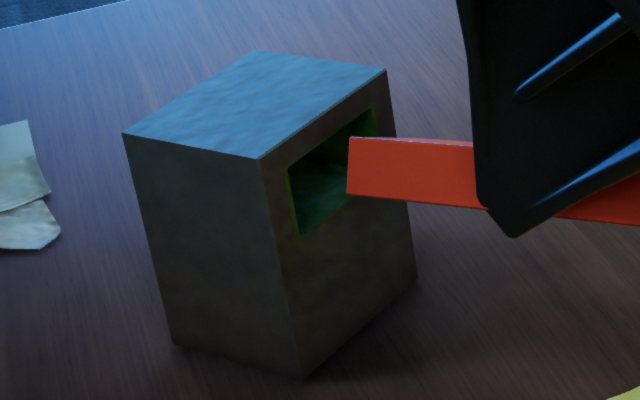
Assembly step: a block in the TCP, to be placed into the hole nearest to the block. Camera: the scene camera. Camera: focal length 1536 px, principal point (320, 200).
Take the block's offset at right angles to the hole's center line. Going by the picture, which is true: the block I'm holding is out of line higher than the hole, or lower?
higher

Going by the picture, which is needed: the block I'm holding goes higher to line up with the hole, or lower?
lower

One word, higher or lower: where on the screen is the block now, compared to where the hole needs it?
higher

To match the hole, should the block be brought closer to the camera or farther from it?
Closer

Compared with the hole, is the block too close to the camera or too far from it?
Too far

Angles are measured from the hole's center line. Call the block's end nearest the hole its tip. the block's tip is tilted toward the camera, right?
no

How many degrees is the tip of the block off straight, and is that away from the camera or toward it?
3°, away from the camera

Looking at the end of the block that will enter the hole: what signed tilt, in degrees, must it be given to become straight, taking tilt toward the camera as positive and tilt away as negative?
3°

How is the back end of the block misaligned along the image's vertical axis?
Tilted up

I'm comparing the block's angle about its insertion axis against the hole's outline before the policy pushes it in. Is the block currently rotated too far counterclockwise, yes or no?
No.

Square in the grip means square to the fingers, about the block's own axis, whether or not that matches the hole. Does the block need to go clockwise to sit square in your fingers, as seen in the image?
No
